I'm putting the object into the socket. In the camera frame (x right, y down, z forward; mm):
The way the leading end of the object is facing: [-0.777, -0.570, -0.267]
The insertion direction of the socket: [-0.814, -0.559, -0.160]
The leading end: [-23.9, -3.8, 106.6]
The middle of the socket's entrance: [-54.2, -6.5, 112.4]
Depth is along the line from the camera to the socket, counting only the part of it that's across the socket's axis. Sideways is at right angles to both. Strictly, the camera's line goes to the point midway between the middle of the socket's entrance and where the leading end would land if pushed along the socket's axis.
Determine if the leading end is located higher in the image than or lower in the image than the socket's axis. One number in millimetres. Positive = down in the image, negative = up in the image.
-13.2
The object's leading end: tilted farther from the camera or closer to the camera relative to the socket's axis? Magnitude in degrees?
Closer, 7°
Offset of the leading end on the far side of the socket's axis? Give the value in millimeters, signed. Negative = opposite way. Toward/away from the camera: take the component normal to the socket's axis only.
-12.2
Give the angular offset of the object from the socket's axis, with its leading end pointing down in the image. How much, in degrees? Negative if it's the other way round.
-1
